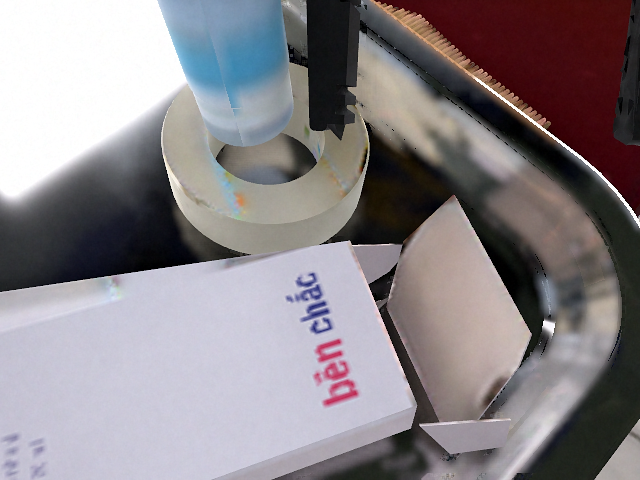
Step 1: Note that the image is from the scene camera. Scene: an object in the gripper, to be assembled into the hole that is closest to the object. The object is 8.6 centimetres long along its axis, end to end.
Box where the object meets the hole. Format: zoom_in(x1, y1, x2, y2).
zoom_in(100, 30, 380, 310)
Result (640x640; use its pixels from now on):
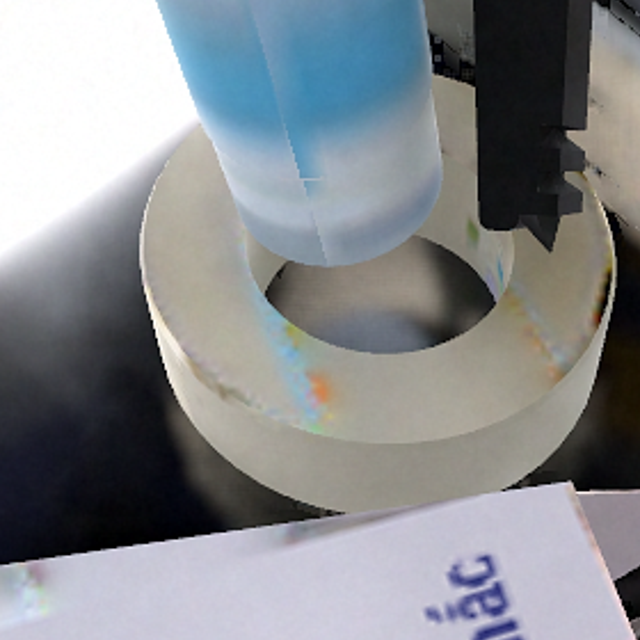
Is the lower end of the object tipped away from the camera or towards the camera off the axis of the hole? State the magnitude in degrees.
Away, 2 degrees
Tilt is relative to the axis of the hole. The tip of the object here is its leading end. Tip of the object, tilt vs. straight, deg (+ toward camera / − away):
-2°
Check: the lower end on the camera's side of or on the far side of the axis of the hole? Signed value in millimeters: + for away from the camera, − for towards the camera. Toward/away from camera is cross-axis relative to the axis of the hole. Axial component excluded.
5.8
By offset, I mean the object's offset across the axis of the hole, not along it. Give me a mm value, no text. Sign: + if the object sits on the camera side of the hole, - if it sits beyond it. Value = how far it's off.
-5.8
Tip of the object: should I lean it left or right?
Left.
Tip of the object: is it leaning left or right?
Right.
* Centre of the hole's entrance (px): [380, 241]
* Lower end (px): [338, 178]
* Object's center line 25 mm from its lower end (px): [295, 6]
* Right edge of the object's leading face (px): [443, 169]
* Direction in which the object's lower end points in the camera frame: [0.05, 0.41, 0.91]
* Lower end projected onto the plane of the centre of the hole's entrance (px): [339, 196]
